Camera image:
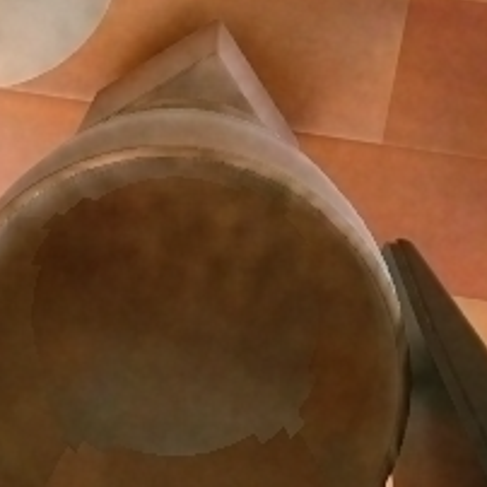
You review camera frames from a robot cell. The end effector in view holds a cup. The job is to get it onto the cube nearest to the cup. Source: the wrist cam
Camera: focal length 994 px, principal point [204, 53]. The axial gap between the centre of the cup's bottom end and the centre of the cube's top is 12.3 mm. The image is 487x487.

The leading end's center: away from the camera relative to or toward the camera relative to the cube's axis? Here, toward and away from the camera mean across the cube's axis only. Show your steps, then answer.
Leading end at [183, 229], cube at [190, 169]
Gap along the axis ≈ 12.3 mm
Pushed straight on, it lands at [187, 199]
Its miss has a component of 30.4 px away from the camera
Scale that way ≈ 5.71 px/mm
Offset = 30.4 / 5.71 = 5.3 mm
Answer: away
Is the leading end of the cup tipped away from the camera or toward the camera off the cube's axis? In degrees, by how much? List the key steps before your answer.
If it were straight, the cup would be seen about 23° from end-on
It's seen about 15° from end-on
Its back end leans 23 - 15 = 8° toward the camera, so its leading end points away from the camera
Answer: away, 8°
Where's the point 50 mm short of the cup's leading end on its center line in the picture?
[171, 356]
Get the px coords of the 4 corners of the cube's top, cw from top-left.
[69, 137], [217, 51], [309, 200], [163, 280]
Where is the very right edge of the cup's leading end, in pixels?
[315, 246]
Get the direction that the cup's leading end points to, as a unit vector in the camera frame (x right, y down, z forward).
[0.00, -0.09, 1.00]
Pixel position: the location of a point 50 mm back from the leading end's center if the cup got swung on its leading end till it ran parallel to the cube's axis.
[159, 418]
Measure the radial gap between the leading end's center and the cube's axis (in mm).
5.3 mm
